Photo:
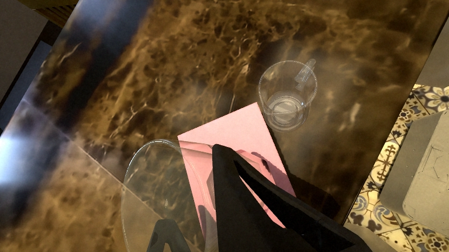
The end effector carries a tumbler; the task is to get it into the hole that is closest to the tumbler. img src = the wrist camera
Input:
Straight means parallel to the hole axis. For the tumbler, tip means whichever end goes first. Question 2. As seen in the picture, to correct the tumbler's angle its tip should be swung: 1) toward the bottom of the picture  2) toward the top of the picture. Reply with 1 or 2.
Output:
1
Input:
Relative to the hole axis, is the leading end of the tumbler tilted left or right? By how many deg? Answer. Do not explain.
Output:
right, 19.6 deg
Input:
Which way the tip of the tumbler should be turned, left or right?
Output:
It should be turned to the left.
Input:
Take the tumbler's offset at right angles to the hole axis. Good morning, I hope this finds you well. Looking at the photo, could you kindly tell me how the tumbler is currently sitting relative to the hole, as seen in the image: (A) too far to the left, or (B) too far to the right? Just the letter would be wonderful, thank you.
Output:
B
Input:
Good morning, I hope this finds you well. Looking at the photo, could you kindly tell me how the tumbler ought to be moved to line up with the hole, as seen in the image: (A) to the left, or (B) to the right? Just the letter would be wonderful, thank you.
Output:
A
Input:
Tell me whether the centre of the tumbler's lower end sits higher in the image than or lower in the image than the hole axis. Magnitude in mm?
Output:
higher, 2 mm
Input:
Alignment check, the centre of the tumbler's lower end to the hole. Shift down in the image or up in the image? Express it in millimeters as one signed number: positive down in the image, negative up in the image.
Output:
+2
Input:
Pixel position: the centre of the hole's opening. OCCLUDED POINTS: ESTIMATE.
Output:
(239, 185)
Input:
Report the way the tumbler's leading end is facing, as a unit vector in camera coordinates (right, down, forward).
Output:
[0.60, 0.10, 0.79]
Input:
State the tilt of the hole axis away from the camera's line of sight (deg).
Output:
14.2 deg
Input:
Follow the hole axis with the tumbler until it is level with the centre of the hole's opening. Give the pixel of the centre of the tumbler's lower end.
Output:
(242, 183)
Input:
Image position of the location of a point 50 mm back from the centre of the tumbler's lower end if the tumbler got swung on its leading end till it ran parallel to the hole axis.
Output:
(218, 196)
